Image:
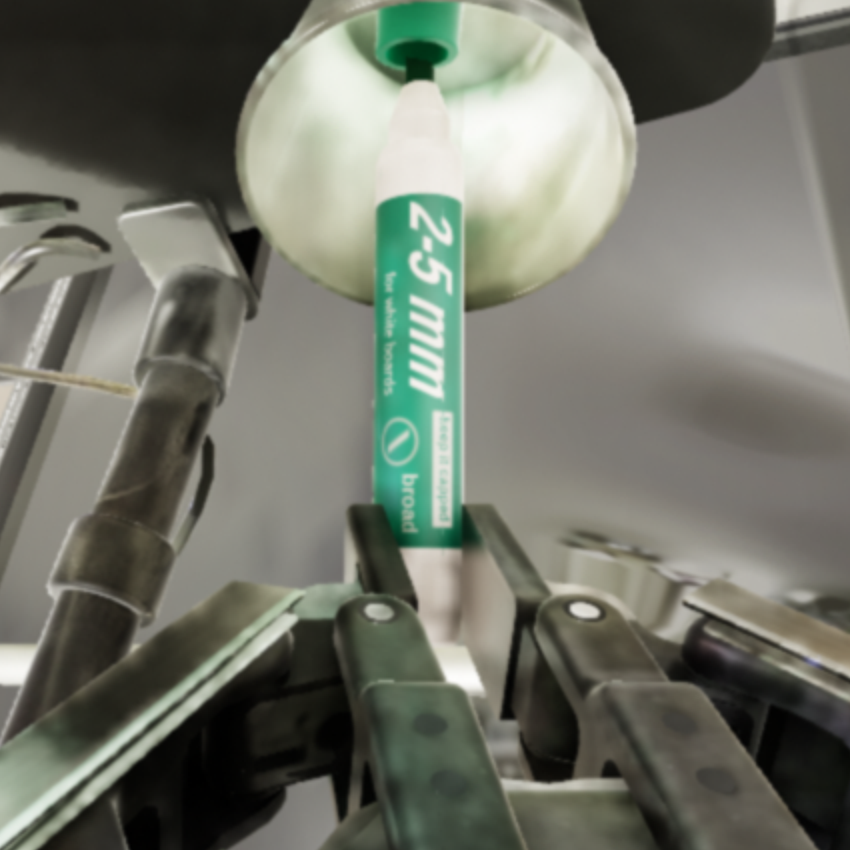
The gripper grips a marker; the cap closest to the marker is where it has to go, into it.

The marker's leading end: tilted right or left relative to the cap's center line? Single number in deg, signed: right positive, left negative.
-2
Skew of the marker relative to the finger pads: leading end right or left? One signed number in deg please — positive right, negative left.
0
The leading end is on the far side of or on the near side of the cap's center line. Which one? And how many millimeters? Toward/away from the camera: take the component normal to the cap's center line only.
near side, 2.0 mm
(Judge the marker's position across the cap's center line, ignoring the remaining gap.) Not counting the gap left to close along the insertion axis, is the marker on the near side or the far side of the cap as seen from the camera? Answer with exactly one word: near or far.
near
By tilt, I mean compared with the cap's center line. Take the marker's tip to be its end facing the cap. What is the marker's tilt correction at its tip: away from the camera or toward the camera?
The tip needs 6° toward the camera.
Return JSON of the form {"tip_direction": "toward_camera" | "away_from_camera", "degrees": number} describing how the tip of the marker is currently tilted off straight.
{"tip_direction": "away_from_camera", "degrees": 6}
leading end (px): (416, 57)
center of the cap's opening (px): (416, 54)
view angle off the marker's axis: 61 degrees
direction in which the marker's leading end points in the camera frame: [0.02, -1.00, 0.09]
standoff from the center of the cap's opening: 1.5 mm
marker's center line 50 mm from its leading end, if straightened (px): (404, 313)
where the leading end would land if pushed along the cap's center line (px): (417, 50)
